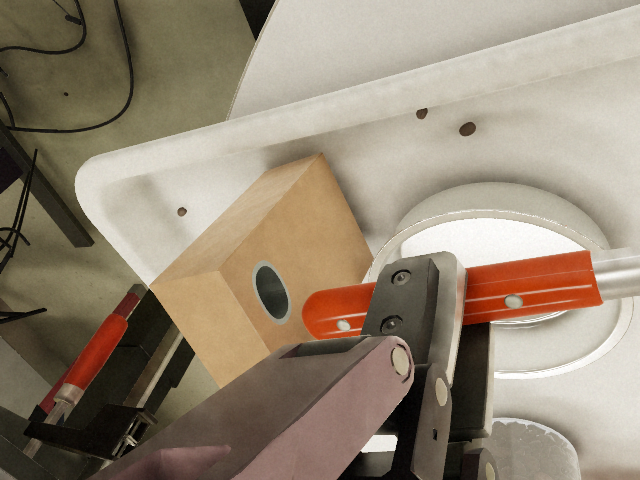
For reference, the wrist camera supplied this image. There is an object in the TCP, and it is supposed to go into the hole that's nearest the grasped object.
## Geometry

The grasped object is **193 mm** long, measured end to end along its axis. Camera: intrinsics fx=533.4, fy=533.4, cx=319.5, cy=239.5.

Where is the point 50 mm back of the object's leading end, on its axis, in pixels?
(452, 298)

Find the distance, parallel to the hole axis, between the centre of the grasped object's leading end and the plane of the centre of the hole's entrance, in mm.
9 mm

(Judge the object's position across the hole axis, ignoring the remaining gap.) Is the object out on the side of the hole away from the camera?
Yes

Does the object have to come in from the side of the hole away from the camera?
Yes

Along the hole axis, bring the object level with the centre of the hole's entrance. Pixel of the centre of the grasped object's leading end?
(284, 322)

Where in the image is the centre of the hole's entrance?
(272, 292)

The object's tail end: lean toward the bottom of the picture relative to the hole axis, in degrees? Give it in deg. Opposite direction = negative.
-0.5

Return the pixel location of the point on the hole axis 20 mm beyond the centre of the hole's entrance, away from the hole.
(322, 283)

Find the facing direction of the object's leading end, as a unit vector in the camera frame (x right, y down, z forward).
[-0.82, 0.20, 0.53]
